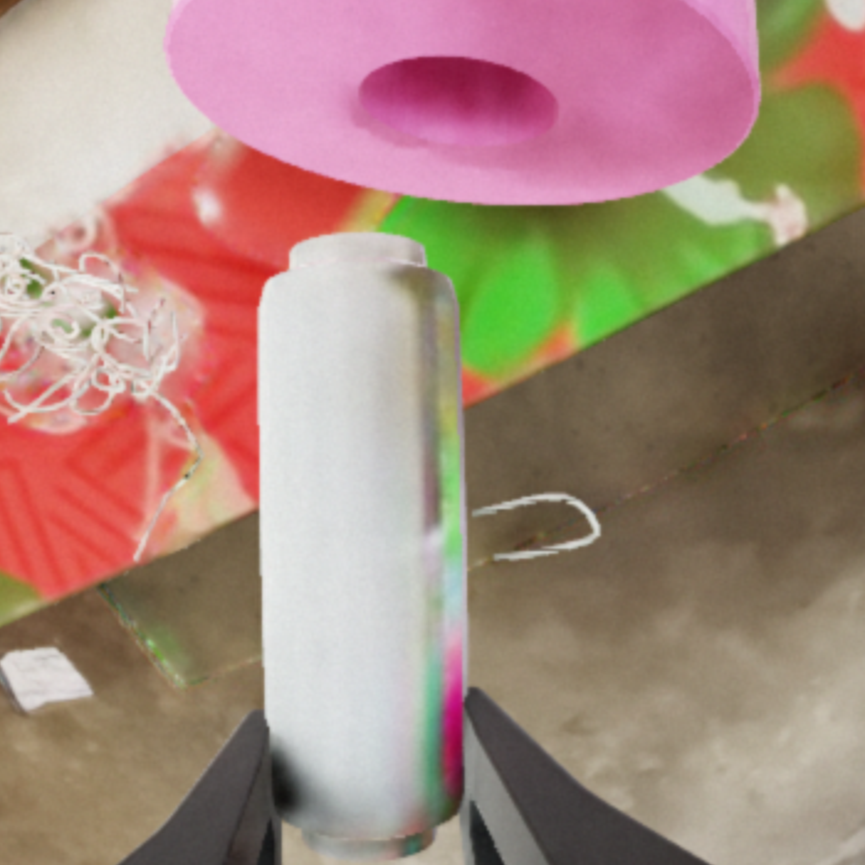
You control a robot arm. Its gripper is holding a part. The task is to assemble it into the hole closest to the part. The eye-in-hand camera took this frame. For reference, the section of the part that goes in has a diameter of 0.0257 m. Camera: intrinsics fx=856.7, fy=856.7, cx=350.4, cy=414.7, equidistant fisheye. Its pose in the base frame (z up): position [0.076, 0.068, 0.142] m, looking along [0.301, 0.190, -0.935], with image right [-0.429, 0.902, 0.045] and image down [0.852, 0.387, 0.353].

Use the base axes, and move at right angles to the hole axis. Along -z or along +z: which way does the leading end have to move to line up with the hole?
+z

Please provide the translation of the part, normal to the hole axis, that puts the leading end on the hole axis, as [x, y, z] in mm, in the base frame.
[-3.9, 10.3, 1.9]

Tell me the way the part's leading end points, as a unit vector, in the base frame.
[-0.81, -0.39, -0.44]

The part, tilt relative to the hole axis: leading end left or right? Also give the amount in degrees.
left, 8 degrees

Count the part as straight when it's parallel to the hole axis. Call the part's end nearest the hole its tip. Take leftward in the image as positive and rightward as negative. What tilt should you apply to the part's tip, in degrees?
-8°

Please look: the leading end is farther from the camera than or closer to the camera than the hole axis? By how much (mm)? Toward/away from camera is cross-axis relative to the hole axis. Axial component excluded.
farther, 0.6 mm

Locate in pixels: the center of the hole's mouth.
(458, 105)

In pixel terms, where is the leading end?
(357, 252)

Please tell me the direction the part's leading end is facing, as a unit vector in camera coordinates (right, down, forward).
[-0.02, -1.00, 0.10]

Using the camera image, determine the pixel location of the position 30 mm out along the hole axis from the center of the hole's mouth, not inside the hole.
(436, 315)

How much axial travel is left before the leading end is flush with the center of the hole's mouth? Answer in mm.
22.8 mm

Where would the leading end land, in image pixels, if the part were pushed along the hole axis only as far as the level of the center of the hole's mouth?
(378, 97)
